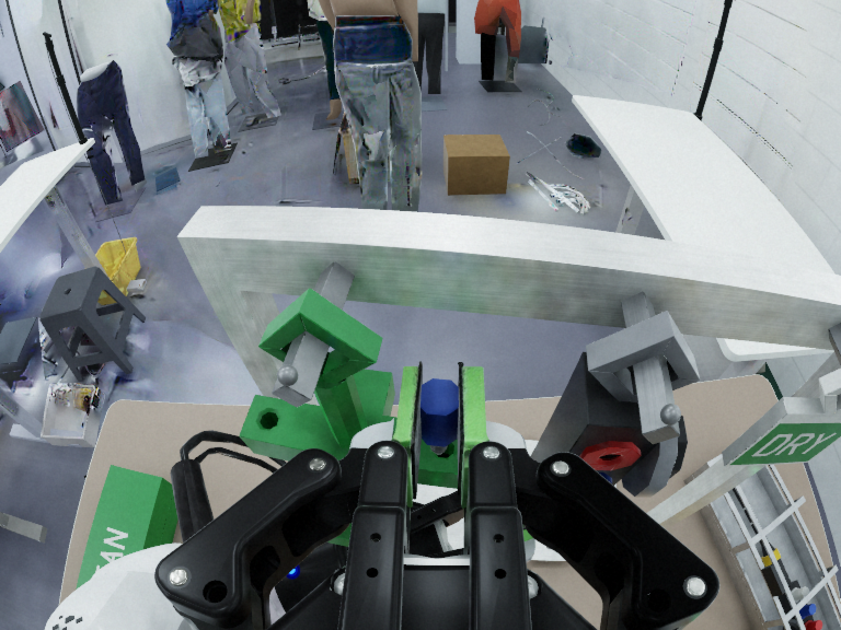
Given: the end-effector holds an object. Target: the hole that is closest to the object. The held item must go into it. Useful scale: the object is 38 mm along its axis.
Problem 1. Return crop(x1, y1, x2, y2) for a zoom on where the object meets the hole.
crop(380, 380, 500, 500)
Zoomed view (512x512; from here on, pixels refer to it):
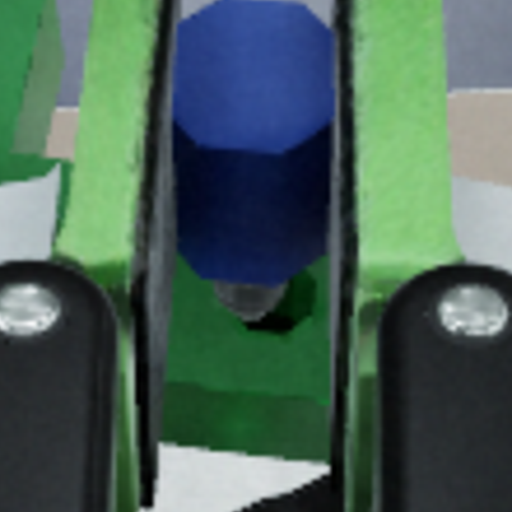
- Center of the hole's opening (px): [272, 287]
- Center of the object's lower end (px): [249, 304]
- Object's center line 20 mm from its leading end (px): [250, 192]
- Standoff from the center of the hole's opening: 0.011 m

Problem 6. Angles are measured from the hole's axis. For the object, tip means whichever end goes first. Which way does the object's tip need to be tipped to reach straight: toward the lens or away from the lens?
Away from the lens, by 7°.

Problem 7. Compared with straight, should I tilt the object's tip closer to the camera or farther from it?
Farther from the camera.

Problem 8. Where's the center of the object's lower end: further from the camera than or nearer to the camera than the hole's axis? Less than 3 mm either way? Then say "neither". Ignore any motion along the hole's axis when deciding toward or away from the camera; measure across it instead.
Nearer

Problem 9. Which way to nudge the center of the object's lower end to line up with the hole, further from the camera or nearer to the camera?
Further

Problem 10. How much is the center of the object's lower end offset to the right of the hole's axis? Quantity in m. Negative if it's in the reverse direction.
-0.002
